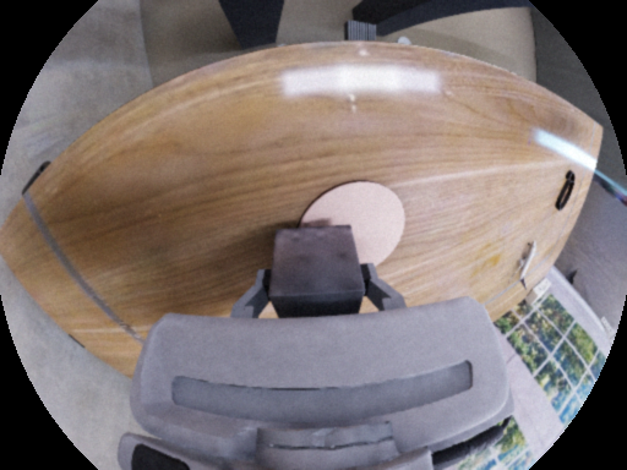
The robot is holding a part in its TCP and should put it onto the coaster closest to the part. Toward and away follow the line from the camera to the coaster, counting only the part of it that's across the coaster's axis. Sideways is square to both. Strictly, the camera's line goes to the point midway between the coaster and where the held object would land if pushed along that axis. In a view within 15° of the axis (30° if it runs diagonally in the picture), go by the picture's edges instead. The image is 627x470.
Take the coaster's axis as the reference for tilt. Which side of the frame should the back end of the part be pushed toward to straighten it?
Right
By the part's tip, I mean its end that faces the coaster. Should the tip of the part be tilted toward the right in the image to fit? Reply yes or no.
no
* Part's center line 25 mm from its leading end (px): (316, 278)
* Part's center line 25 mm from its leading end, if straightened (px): (322, 274)
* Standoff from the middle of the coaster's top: 8.4 mm
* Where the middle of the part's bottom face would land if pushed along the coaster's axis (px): (312, 245)
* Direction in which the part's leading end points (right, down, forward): [-0.04, -0.70, 0.71]
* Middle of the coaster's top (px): (354, 237)
